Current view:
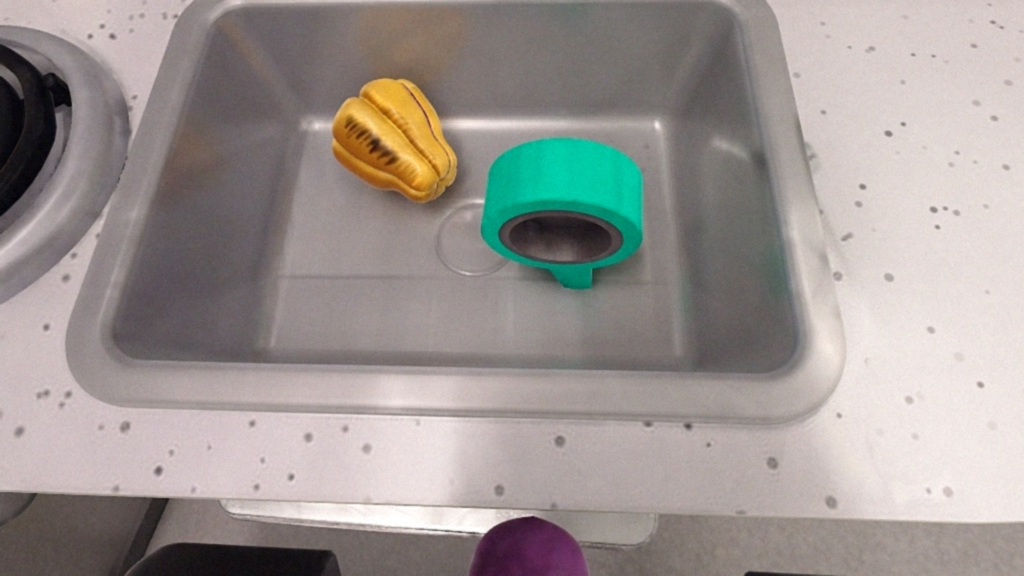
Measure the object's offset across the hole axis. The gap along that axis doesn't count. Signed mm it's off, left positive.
2 mm
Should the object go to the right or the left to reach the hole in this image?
The right
